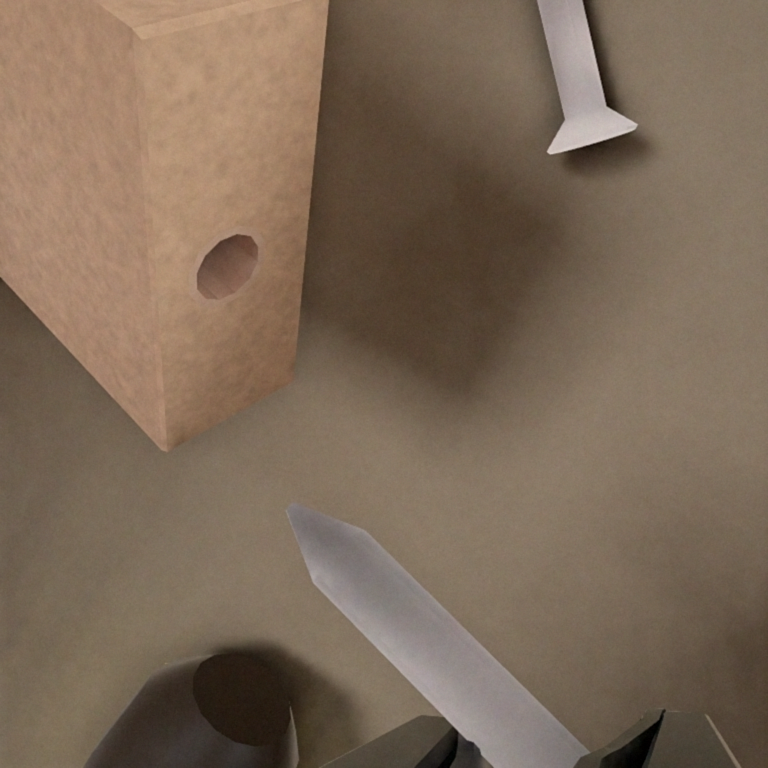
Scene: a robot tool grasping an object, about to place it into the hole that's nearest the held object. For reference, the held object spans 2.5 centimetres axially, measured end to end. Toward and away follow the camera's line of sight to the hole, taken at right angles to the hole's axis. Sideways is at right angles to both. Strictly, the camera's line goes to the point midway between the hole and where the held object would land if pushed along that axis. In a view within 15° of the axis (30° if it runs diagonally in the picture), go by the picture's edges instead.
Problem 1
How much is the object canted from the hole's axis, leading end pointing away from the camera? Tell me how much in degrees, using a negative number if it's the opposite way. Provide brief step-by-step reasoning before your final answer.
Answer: If it were straight, the object would be seen about 66° from end-on
It's seen about 79° from end-on
Its back end leans 79 - 66 = 13° away from the camera, so its leading end points towards the camera
=> -13
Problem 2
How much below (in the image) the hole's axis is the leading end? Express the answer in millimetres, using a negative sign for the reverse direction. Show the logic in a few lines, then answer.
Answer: Leading end at (290, 506), hole at (228, 267)
Gap along the axis ≈ 14.2 mm
Pushed straight in, it lands at (154, 369)
Its miss has a component of 124.5 px down in the image
Scale that way ≈ 15.15 px/mm
Offset = 124.5 / 15.15 = 8.2 mm
=> 8.2
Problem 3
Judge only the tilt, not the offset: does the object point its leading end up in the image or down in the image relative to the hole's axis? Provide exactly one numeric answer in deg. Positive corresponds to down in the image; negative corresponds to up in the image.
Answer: -1
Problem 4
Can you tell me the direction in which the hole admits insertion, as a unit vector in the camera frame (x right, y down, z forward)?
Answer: [-0.69, -0.59, 0.43]
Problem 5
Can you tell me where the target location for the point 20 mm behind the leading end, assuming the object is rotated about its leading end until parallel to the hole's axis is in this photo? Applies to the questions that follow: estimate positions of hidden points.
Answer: (545, 765)
